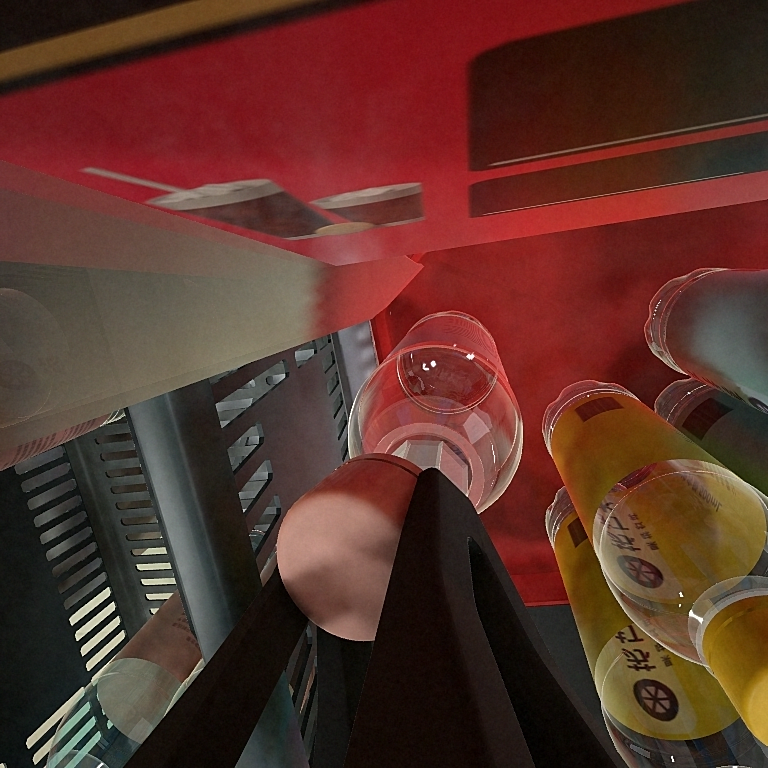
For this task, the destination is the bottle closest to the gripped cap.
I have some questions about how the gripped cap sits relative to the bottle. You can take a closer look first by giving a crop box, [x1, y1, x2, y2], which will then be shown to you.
[280, 370, 520, 610]
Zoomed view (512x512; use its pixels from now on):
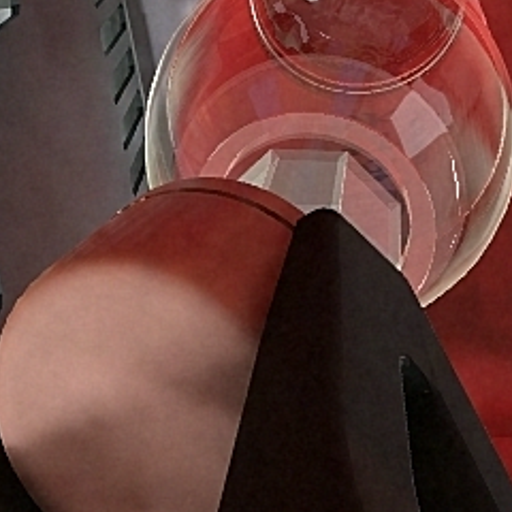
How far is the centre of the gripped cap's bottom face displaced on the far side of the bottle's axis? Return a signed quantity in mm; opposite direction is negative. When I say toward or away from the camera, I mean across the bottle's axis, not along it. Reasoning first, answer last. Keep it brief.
Leading end at x=222, y=320, bottle at x=296, y=299
Gap along the axis ≈ 12.5 mm
Pushed straight on, it lands at x=240, y=264
Its miss has a component of 18.0 px closer to the camera
Scale that way ≈ 8.17 px/mm
Offset = 18.0 / 8.17 = 2.2 mm
=> -2.2
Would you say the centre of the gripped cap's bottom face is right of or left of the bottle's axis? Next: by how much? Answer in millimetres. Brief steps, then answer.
Leading end at x=222, y=320, bottle at x=296, y=299
Gap along the axis ≈ 12.5 mm
Pushed straight on, it lands at x=240, y=264
Its miss has a component of 63.1 px left
Scale that way ≈ 9.06 px/mm
Offset = 63.1 / 9.06 = 7.0 mm
=> 7.0 mm left
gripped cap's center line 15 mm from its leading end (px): x=162, y=393
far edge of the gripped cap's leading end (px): x=191, y=445
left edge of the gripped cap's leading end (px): x=91, y=268
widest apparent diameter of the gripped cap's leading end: 302 px
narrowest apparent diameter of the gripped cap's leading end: 256 px
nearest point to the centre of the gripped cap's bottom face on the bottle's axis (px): x=285, y=358
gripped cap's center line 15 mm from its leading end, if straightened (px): x=194, y=407
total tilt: 11°
